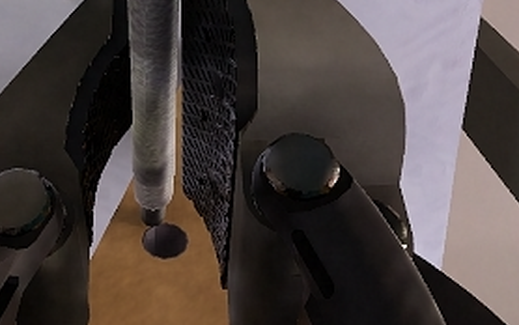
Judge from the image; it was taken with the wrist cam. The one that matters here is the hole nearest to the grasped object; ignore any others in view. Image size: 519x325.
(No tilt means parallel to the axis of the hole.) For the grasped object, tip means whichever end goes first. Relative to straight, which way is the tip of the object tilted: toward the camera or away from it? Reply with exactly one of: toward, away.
away
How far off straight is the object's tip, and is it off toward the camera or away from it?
17°, away from the camera
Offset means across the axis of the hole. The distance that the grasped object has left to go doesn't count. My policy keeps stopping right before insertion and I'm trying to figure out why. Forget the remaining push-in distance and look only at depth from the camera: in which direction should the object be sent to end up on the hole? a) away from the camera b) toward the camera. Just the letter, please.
b
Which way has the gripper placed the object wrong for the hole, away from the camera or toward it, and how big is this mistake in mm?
Away from the camera, 6.4 mm.
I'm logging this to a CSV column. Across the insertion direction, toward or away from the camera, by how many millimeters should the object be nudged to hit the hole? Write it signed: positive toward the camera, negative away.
6.4
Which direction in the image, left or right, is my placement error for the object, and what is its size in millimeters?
Left, 3.1 mm
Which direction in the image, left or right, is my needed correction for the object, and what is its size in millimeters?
Right, 3.1 mm
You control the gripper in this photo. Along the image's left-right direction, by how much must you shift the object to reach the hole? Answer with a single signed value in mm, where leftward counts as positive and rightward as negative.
-3.1 mm
